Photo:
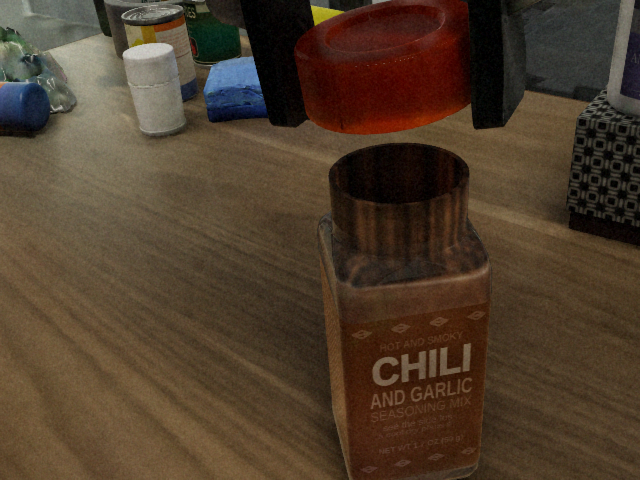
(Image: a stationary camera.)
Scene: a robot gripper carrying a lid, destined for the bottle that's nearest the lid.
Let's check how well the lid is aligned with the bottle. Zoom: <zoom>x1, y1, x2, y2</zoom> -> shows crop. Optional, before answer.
<zoom>210, 0, 560, 350</zoom>
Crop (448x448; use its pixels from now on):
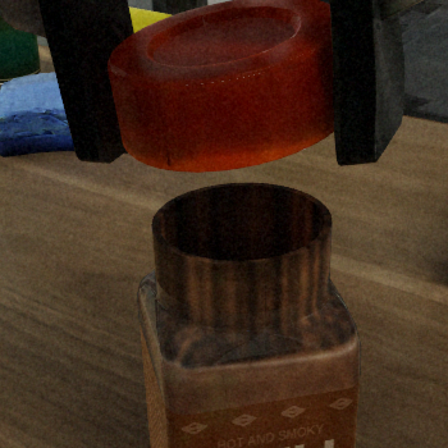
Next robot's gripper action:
Tilt the lid's upper end 7° to the right and 3° further from the camera, pivoting on its lower end. Shift the lid 0.7 mm to the right and 1.6 mm further from the camera. Then push it straight on.
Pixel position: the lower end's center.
[235, 117]
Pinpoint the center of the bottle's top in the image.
[240, 219]
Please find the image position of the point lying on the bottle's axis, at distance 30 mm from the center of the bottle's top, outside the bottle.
[238, 77]
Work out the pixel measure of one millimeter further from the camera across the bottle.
2.2
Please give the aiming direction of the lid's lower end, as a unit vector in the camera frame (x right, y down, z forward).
[0.21, 0.81, 0.55]
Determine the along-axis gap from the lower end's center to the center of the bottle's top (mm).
22.8
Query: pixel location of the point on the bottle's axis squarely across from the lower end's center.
[238, 114]
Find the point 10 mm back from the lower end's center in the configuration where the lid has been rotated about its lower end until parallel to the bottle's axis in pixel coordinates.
[234, 66]
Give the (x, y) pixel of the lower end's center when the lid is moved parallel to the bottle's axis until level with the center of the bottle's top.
[237, 223]
